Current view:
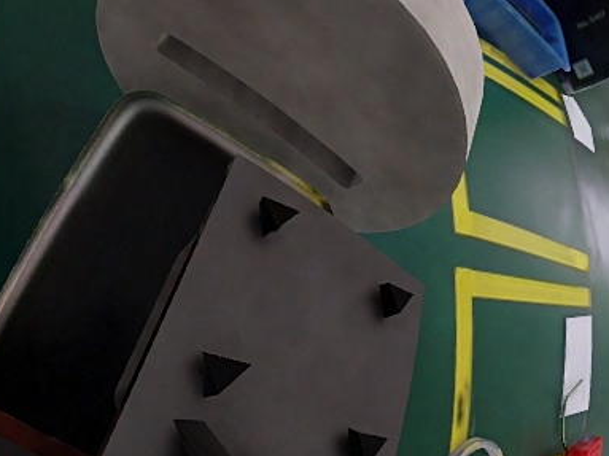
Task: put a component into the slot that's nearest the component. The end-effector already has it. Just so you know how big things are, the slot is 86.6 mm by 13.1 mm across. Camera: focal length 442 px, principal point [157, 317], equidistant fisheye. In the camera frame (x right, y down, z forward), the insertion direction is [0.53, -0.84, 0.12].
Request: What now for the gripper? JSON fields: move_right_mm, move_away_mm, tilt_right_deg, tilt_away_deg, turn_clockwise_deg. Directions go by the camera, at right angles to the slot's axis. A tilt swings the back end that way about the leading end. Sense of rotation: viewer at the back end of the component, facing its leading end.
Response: {"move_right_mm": -0.4, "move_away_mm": -2.3, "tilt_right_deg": -5, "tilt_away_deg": 1, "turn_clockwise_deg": 0}

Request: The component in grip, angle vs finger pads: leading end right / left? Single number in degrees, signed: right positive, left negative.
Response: 0

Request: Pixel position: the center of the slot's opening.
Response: [262, 110]

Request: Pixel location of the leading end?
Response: [239, 146]

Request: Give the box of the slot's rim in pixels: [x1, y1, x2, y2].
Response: [155, 29, 366, 189]

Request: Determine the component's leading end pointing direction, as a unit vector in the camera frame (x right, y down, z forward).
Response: [0.45, -0.89, 0.13]

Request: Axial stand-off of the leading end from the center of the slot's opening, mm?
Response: 16.7 mm

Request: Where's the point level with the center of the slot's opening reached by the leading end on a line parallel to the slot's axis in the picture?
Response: [261, 113]

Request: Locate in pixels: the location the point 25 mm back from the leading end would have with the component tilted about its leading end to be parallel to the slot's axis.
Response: [202, 202]
